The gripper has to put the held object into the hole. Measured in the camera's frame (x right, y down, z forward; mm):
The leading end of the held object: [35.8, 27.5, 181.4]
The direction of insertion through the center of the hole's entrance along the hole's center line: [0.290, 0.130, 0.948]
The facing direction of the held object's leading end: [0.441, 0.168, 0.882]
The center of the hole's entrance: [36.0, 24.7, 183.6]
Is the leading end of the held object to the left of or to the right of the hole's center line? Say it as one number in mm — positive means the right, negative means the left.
0.2

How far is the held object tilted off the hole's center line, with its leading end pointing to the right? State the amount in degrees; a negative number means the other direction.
9

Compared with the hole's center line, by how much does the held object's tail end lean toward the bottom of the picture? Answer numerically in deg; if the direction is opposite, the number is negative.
-3

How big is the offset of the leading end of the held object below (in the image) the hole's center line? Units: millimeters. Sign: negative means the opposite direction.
3.1
